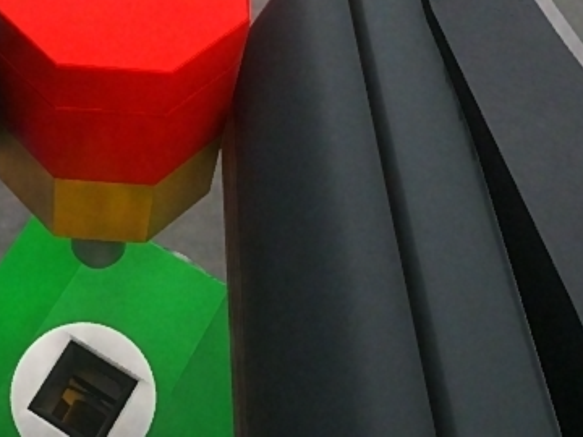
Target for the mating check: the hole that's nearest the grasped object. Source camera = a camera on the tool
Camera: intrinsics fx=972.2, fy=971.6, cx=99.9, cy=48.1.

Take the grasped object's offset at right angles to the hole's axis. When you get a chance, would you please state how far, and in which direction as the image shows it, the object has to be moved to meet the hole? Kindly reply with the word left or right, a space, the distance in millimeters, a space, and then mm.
left 0.7 mm
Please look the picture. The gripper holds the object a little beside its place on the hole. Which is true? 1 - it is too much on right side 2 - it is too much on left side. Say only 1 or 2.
1
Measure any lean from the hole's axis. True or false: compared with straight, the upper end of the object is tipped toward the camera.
False
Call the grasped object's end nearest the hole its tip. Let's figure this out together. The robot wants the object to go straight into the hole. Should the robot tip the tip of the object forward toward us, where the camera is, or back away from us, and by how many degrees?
Back away from us, 5 degrees.
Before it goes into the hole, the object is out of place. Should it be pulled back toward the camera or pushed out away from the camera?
Pulled back
